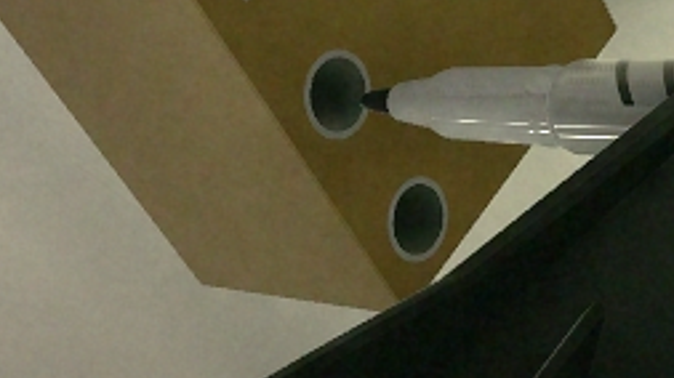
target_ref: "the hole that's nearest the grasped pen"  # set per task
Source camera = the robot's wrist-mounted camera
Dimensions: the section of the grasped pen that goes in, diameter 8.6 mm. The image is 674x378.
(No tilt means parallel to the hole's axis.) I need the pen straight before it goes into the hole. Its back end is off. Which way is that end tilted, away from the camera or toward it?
Toward the camera.
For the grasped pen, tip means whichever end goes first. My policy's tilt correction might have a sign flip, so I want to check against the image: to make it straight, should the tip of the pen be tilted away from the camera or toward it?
The tip should be tilted toward the camera.
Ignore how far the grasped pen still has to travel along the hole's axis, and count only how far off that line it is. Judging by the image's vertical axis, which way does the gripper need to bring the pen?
Up
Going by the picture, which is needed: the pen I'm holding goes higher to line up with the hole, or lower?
higher
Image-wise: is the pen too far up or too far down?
Too far down
